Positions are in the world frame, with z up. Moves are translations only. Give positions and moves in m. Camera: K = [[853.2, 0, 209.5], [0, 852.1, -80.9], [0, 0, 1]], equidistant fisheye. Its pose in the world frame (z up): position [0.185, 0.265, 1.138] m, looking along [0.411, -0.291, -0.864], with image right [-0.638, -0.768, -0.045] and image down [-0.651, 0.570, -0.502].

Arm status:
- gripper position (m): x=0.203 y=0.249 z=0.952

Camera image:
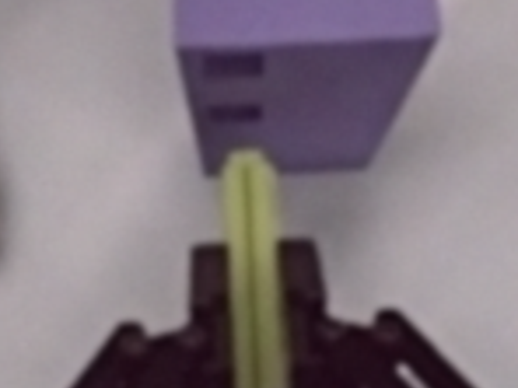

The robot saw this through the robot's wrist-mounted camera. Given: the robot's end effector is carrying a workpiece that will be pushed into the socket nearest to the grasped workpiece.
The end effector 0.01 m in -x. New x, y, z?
x=0.193 y=0.249 z=0.952
